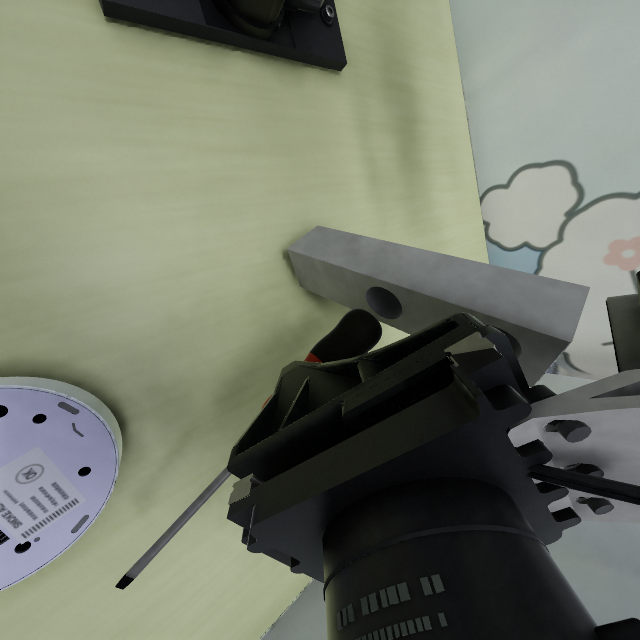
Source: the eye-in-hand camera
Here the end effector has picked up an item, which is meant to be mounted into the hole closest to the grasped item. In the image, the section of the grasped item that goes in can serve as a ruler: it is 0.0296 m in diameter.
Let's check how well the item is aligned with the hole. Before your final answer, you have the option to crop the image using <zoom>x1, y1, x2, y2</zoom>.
<zoom>320, 260, 430, 370</zoom>
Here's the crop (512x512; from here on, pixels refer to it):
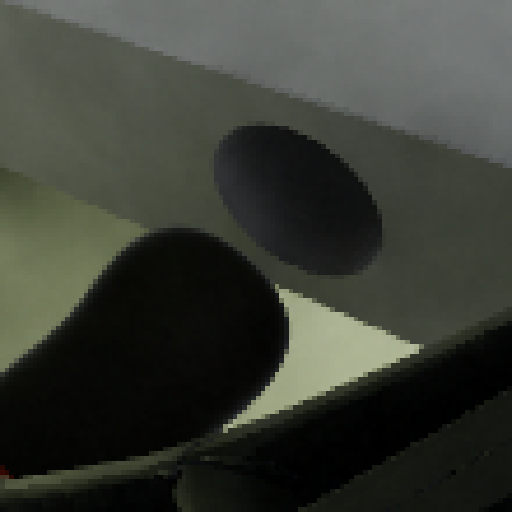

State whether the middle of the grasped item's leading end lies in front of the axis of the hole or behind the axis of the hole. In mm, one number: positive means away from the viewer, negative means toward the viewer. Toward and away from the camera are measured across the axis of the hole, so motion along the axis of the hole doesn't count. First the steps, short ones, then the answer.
Leading end at (237, 270), hole at (294, 202)
Gap along the axis ≈ 16.3 mm
Pushed straight in, it lands at (295, 204)
Its miss has a component of 0.5 px away from the viewer
Scale that way ≈ 3.89 px/mm
Offset = 0.5 / 3.89 = 0.1 mm
=> 0.1

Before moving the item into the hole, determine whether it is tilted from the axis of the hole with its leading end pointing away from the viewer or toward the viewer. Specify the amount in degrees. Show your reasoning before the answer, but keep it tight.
If it were straight, the item would be seen about 57° from end-on
It's seen about 69° from end-on
Its tail end leans 69 - 57 = 12° away from the viewer, so its leading end points toward the viewer
=> 12° toward
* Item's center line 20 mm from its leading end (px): (150, 363)
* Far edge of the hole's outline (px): (258, 244)
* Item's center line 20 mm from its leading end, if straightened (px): (160, 358)
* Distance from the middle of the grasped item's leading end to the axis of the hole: 0.3 mm
